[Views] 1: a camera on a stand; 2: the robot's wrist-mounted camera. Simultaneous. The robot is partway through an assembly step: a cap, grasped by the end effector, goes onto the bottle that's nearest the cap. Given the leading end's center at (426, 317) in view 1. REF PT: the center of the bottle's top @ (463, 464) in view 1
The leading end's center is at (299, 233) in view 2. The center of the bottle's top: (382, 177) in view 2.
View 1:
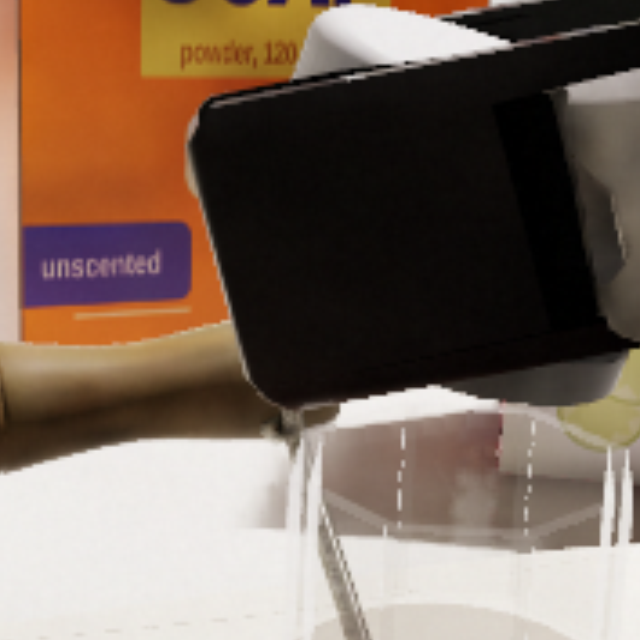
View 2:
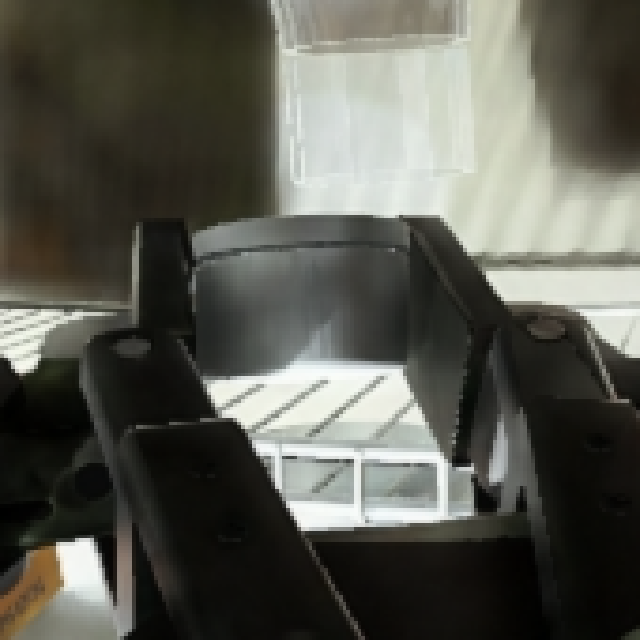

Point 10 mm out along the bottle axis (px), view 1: (472, 339)
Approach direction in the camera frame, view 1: [-0.12, 0.94, 0.31]
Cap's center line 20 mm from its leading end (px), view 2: (306, 373)
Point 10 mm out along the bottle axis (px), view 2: (386, 248)
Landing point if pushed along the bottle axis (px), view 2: (296, 181)
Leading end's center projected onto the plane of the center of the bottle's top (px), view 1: (420, 403)
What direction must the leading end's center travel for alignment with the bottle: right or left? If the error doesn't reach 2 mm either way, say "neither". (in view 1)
Right
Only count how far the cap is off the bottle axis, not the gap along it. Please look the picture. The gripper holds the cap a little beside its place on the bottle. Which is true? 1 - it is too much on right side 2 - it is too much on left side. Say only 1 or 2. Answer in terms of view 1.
2
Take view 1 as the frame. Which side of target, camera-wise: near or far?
Far.
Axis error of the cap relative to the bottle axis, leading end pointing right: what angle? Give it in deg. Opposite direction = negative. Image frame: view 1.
-15
